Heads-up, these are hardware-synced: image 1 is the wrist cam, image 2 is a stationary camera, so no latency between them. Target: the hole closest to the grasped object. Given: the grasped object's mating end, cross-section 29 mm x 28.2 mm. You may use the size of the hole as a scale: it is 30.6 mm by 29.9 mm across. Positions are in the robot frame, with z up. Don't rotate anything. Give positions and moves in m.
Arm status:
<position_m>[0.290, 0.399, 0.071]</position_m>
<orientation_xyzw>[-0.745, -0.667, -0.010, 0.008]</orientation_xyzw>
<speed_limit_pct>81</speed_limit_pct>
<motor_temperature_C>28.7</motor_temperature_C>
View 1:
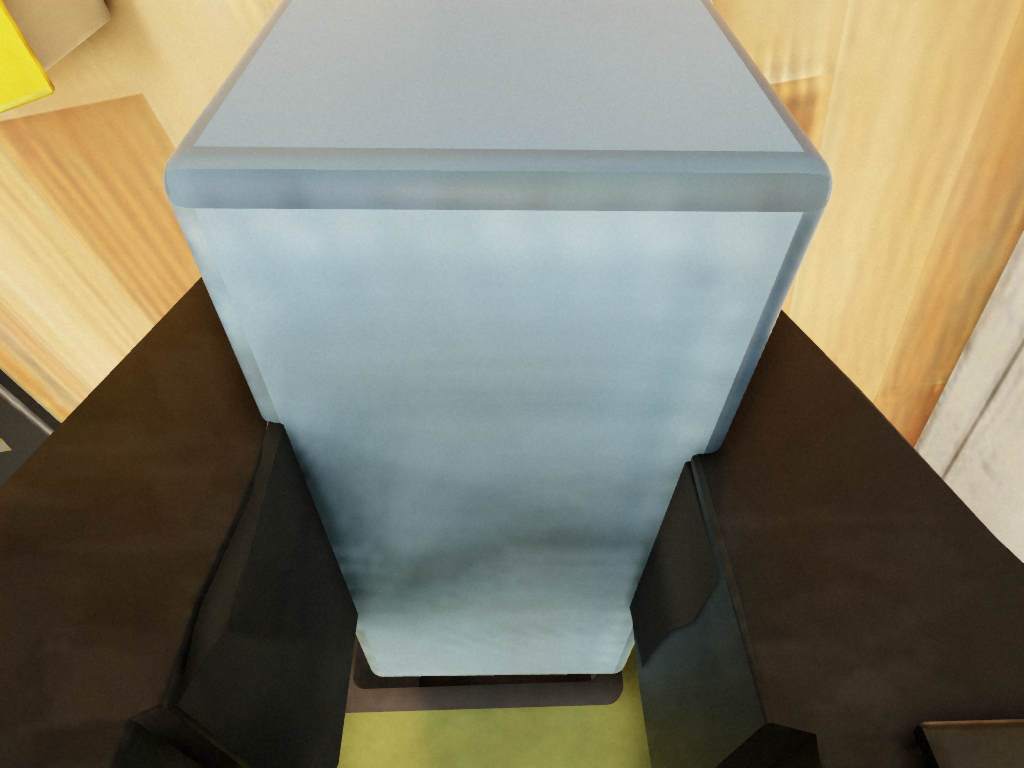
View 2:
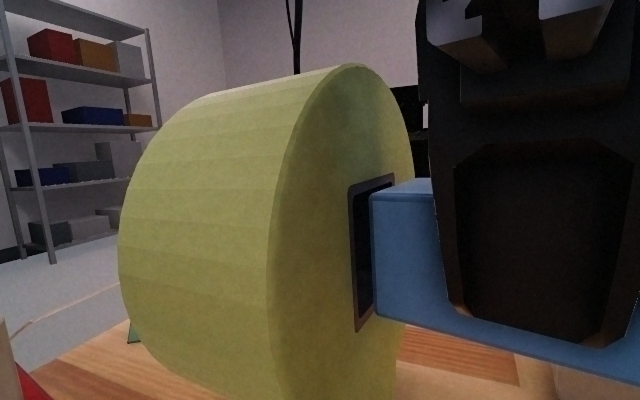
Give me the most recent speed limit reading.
81%
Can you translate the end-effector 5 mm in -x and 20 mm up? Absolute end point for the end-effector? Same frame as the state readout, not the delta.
[0.285, 0.399, 0.091]
